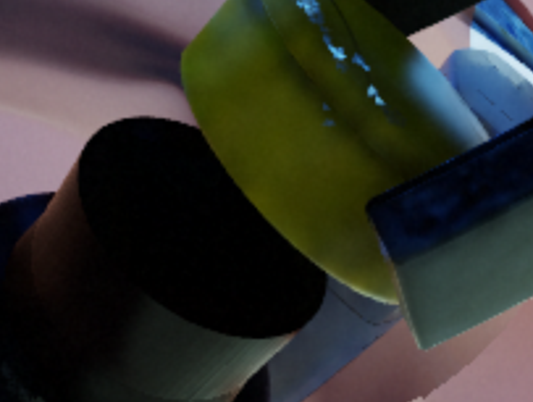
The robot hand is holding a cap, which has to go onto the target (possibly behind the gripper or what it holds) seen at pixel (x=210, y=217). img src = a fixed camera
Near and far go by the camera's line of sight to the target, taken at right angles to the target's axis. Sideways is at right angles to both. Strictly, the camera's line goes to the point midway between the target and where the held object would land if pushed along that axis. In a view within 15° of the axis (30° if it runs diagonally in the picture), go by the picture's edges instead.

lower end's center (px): (312, 163)
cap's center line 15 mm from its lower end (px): (405, 76)
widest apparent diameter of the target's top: 287 px
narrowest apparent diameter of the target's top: 172 px
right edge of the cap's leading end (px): (427, 281)
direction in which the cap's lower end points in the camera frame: [-0.65, 0.70, 0.30]
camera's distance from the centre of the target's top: 8.3 cm
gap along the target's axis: 8 mm
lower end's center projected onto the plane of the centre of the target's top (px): (276, 206)
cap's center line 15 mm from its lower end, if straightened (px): (389, 68)
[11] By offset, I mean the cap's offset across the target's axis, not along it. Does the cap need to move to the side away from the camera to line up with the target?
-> No
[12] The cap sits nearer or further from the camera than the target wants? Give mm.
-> Further, 10 mm.
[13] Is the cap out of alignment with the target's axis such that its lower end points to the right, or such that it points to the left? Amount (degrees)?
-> left, 8°
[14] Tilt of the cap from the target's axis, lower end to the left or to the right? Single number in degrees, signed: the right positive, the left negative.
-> -8
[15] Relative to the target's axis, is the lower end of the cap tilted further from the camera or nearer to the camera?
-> nearer
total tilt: 12°
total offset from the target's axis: 12 mm
